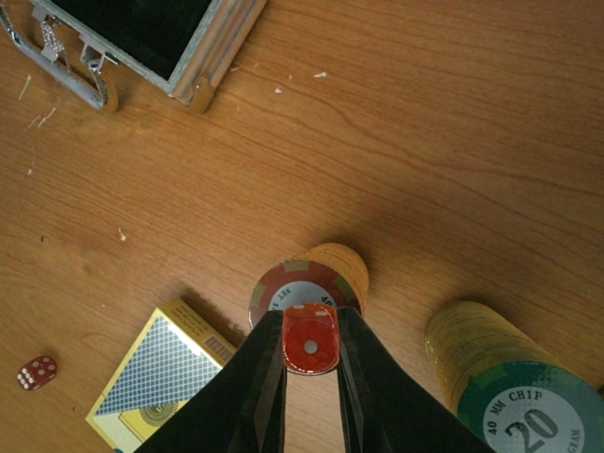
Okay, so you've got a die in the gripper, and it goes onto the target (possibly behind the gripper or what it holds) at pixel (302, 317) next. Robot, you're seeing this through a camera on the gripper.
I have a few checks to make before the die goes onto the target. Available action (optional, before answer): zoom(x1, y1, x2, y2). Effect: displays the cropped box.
zoom(200, 203, 450, 453)
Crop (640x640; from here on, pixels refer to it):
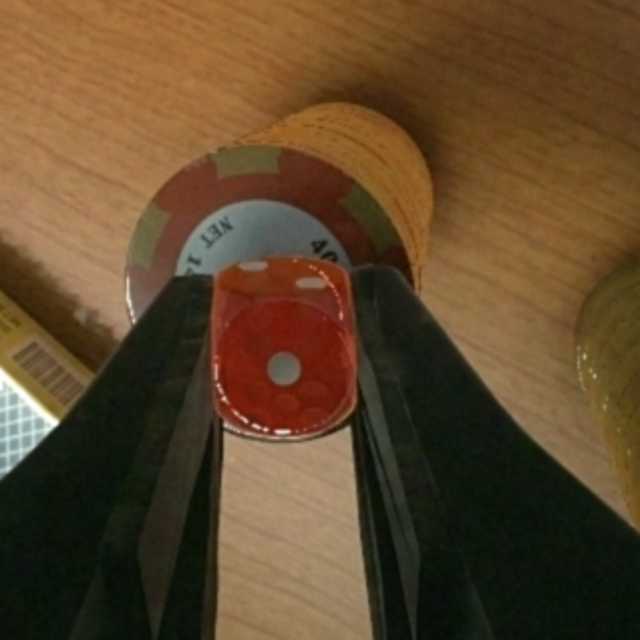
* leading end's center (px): (282, 315)
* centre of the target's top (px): (263, 294)
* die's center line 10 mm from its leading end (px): (283, 346)
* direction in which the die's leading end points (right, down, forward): [0.02, -0.05, 1.00]
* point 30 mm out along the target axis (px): (187, 392)
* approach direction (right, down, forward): [0.25, -0.02, 0.97]
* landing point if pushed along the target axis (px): (286, 309)
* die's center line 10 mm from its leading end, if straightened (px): (264, 344)
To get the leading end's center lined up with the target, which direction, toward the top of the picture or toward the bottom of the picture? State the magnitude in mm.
2 mm up
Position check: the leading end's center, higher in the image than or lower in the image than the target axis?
lower
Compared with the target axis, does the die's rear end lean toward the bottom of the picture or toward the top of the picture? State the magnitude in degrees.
1 degree down
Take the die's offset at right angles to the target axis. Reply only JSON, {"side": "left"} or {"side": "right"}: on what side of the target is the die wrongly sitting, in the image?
{"side": "right"}
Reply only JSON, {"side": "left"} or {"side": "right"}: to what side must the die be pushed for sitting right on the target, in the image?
{"side": "left"}
